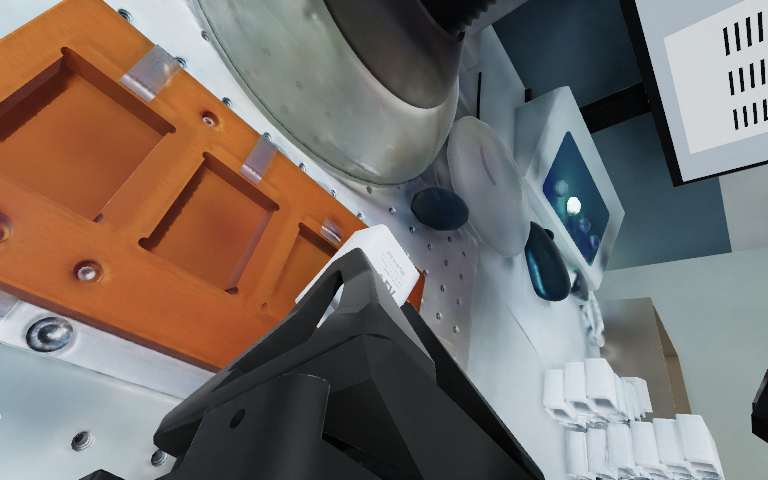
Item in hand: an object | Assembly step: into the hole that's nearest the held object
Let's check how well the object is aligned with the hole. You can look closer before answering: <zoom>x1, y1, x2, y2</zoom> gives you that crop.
<zoom>140, 150, 400, 410</zoom>
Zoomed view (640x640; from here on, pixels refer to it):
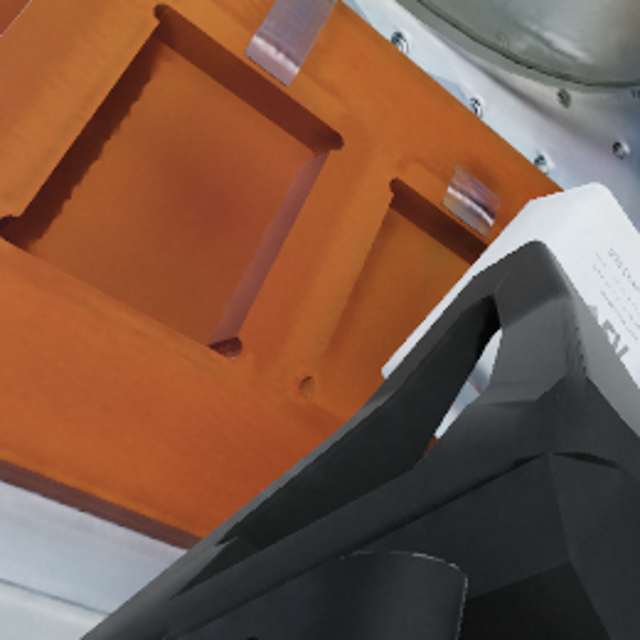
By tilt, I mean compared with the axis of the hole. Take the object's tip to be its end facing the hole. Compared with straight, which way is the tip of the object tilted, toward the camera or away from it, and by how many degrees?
Away from the camera, 5°
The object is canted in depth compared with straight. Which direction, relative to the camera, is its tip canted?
Away from the camera
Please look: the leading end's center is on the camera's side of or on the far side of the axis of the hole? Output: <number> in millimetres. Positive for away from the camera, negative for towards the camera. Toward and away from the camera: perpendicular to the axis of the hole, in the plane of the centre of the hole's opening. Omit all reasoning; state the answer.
6.7
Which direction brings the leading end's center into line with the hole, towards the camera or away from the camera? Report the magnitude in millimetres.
Towards, 6.7 mm
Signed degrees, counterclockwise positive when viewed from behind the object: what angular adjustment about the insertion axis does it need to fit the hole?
+18
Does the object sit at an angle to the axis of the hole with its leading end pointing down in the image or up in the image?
Up
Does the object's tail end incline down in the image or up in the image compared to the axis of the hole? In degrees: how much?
Down, 4°
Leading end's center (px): [509, 342]
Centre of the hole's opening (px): [427, 325]
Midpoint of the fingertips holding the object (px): [576, 332]
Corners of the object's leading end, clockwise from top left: [525, 200], [613, 320], [492, 498], [377, 369]
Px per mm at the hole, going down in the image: 5.2
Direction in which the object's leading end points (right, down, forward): [-0.69, 0.16, 0.70]
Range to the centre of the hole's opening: 17.4 cm
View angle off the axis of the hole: 39°
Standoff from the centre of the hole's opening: 14.5 mm
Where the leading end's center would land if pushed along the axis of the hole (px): [459, 352]
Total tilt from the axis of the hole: 7°
